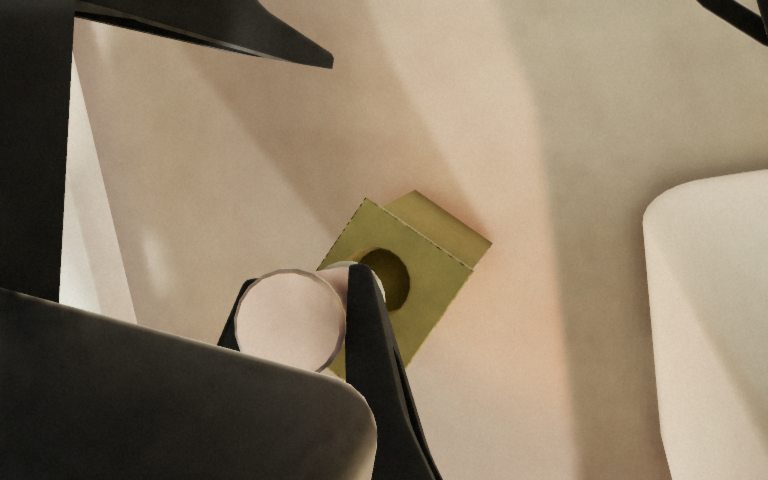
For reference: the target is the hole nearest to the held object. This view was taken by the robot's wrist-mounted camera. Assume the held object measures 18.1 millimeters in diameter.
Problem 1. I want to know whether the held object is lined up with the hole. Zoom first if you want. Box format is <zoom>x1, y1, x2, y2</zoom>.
<zoom>280, 170, 510, 400</zoom>
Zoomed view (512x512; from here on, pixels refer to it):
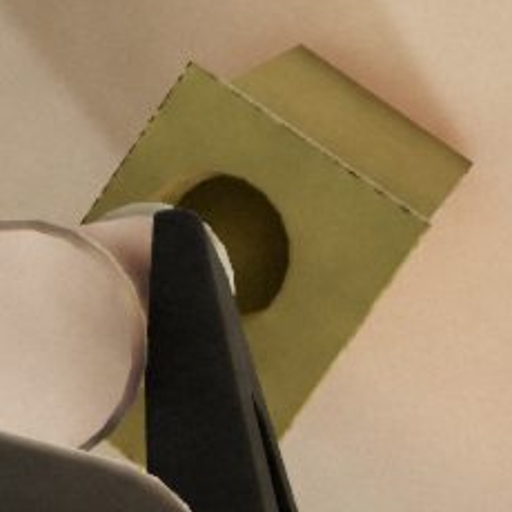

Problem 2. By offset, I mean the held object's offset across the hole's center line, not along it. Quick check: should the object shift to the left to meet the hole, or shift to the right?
It should shift to the right.

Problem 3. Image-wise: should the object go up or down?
Up

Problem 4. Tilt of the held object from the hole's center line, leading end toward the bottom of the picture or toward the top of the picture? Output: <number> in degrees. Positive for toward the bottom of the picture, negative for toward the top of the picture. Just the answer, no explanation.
-1

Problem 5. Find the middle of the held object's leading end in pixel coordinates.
(150,288)

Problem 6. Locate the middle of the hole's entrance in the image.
(208,252)

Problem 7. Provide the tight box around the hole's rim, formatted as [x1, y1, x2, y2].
[129, 171, 288, 332]

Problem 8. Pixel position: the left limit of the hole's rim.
(128,251)

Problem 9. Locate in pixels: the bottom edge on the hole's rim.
(208,333)

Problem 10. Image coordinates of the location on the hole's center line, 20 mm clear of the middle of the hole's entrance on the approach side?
(184,259)

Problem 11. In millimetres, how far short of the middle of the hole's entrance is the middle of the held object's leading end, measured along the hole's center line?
Unclear from nearly end-on: about 18 to 38 mm. A look from the side would settle it.

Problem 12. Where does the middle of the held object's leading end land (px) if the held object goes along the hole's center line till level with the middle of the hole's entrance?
(193,272)
